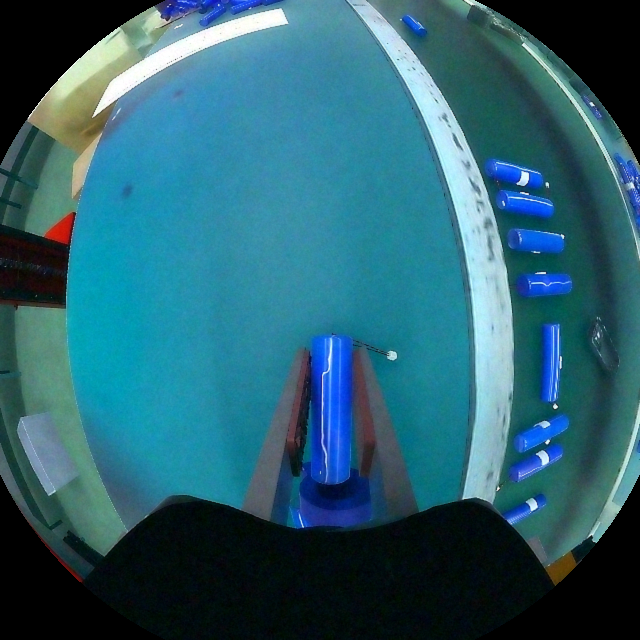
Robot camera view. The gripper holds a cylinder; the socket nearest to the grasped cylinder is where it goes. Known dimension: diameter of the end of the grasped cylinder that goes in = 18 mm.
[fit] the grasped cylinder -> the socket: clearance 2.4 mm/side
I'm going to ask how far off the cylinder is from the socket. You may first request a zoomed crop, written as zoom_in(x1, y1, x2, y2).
zoom_in(220, 300, 480, 560)
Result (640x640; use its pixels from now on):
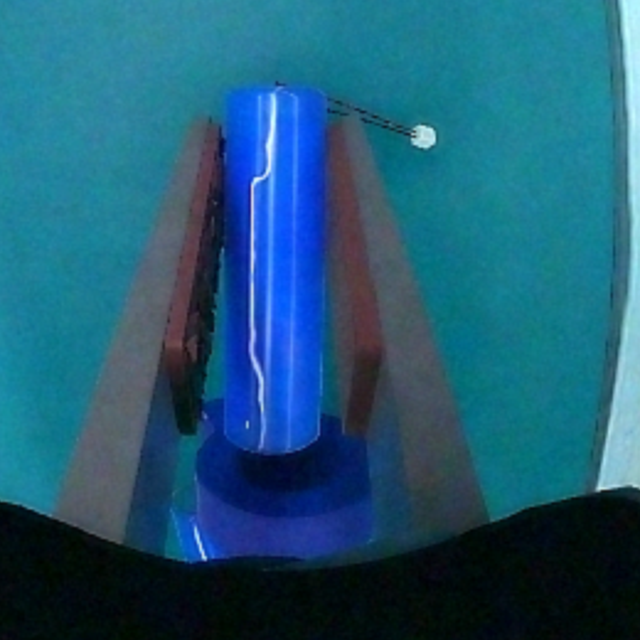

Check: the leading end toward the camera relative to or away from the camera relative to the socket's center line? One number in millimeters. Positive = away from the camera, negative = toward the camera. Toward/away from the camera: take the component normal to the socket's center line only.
-6.5

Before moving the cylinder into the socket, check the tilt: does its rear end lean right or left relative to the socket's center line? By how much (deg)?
Right, 1.0 degrees

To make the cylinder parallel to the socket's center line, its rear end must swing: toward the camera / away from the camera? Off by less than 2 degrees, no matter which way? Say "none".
Toward

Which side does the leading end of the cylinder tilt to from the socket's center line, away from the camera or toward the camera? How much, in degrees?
Toward, 8.4 degrees
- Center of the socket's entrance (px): (290, 458)
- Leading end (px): (271, 435)
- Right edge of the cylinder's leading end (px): (319, 435)
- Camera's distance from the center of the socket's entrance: 13.5 cm
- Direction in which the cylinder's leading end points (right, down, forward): [-0.01, 0.99, -0.16]
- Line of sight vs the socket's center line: 52.1 degrees
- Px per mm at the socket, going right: 4.8
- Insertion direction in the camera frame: [0.02, 1.00, -0.02]
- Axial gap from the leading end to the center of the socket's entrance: 11.0 mm
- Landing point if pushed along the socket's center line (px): (271, 476)
